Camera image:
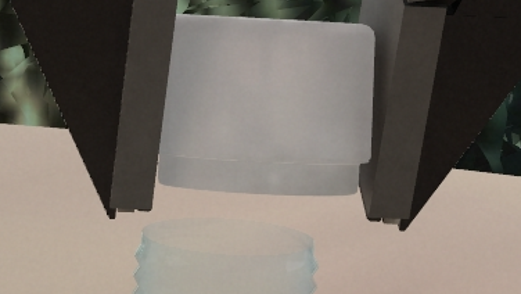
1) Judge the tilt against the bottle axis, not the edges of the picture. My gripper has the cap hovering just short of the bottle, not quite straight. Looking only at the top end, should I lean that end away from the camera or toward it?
Toward the camera.
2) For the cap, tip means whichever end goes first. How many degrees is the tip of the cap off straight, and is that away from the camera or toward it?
8°, toward the camera
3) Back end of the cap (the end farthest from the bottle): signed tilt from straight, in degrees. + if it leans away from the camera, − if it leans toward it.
8°
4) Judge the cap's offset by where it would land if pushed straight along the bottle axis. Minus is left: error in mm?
3.9 mm
